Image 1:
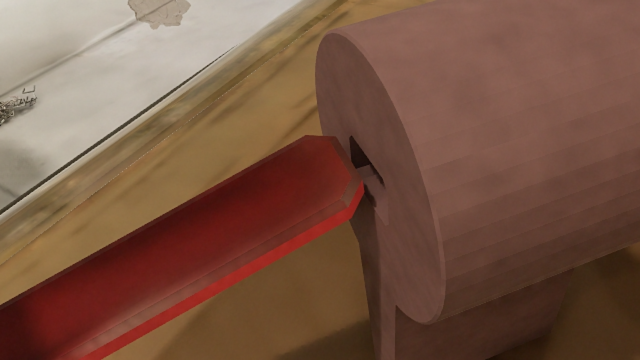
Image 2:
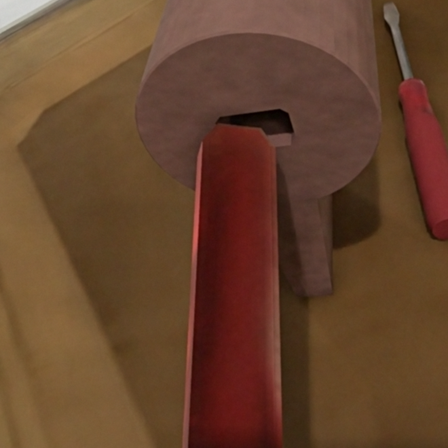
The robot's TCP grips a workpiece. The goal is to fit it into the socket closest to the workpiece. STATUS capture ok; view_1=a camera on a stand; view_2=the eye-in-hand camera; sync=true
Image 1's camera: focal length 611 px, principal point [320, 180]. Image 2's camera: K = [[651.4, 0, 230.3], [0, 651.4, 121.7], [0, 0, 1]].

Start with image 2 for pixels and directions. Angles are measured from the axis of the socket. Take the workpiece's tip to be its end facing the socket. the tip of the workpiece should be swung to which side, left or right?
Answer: right
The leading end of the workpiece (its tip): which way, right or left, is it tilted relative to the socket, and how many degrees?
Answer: Left, 5°
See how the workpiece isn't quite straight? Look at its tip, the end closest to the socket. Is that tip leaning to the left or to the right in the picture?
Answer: Left
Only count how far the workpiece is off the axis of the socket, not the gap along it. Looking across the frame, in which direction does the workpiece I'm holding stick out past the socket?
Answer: To the left.
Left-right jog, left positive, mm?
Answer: -5.5 mm
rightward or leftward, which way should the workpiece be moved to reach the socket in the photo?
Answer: rightward
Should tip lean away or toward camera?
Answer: away
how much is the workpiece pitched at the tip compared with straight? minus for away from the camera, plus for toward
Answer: +13°
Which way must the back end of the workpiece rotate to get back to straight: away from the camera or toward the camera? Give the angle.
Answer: Toward the camera, 13°
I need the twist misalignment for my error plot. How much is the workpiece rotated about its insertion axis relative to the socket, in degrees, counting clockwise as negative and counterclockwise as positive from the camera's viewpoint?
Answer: -27°
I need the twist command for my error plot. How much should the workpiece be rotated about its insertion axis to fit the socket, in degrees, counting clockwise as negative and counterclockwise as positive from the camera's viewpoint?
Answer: 27°
